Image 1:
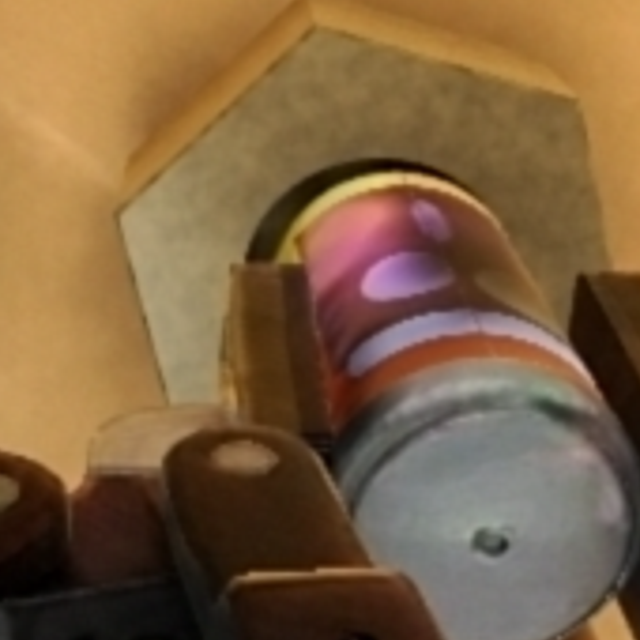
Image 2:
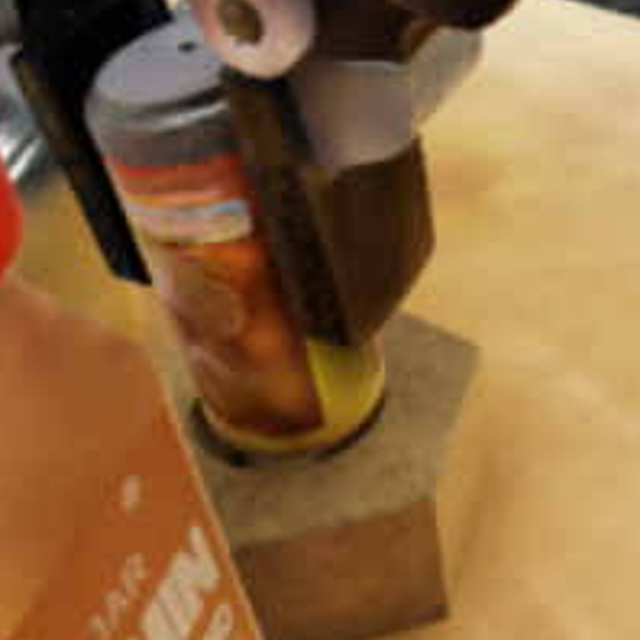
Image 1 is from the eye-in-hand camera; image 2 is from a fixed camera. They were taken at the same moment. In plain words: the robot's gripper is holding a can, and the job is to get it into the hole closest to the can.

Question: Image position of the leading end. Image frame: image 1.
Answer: [392, 283]
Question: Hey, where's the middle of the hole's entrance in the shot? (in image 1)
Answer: [378, 287]
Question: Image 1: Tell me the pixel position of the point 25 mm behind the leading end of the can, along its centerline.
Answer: [421, 382]
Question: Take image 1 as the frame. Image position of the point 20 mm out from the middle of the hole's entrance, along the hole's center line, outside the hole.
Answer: [394, 346]
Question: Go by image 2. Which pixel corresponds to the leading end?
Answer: [296, 391]
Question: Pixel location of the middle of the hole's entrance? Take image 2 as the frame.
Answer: [286, 399]
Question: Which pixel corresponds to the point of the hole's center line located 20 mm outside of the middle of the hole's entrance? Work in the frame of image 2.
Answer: [256, 290]
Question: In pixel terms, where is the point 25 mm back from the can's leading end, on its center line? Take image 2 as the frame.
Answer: [251, 262]
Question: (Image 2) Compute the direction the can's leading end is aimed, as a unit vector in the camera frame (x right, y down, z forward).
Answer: [0.32, 0.75, 0.58]
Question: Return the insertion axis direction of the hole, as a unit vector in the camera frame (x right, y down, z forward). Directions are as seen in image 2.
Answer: [0.28, 0.81, 0.51]
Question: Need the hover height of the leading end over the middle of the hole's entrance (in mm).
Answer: 1.2
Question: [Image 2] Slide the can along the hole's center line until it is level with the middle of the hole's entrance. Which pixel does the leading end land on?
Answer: [297, 397]
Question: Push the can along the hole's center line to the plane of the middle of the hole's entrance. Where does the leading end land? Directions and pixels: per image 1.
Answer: [391, 280]
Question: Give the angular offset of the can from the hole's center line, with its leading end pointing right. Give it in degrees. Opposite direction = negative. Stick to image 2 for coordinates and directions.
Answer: 3
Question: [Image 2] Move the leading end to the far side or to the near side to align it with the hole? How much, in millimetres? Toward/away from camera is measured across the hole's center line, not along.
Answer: 0.4 mm to the far side
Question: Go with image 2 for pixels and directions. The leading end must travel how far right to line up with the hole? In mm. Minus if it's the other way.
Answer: -1.7
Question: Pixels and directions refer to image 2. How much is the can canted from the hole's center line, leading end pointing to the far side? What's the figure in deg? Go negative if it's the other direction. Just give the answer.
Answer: 5
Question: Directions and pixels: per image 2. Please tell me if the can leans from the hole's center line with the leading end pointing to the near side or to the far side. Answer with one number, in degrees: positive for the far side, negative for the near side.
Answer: 5
